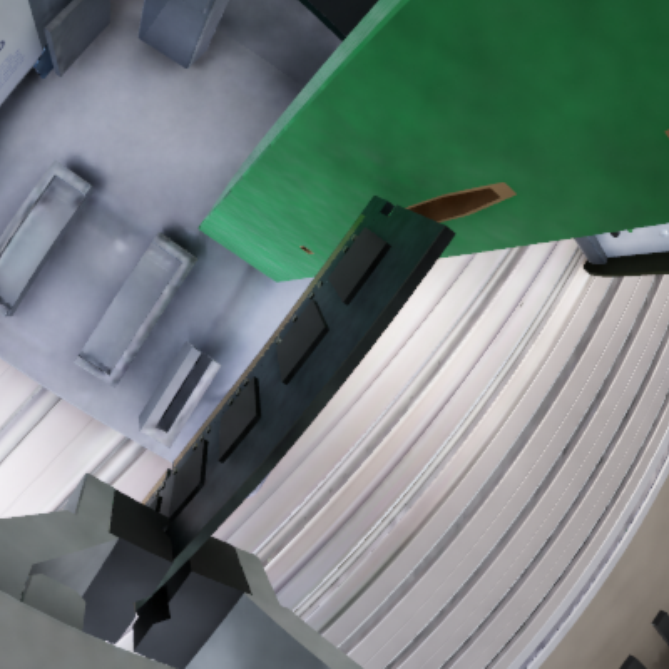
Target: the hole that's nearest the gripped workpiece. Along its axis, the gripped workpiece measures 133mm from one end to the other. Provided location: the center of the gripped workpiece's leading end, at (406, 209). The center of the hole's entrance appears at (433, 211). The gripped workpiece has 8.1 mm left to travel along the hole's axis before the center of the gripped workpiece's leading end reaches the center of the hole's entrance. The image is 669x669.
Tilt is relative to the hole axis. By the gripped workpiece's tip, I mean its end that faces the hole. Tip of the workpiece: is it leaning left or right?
Right.
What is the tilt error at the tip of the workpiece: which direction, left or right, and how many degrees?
Right, 7.9°
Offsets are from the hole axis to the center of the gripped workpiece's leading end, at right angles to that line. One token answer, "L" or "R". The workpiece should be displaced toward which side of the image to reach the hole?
R
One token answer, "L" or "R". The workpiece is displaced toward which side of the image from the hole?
L
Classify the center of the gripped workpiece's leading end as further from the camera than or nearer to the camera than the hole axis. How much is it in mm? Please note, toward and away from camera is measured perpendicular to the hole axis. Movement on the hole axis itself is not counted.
nearer, 13.0 mm
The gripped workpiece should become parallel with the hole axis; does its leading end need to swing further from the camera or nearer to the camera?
further
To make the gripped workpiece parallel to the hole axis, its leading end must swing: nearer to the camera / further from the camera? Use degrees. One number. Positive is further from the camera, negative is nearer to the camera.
19.8
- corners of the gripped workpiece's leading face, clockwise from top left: (374, 195), (445, 223), (455, 232), (381, 200)
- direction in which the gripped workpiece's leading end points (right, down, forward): [0.58, -0.80, -0.15]
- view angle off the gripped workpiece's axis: 84.9 degrees
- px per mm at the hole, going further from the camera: 2.7
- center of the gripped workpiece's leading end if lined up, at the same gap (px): (412, 252)
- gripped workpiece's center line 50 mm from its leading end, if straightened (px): (207, 540)
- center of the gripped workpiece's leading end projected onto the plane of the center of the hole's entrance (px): (431, 164)
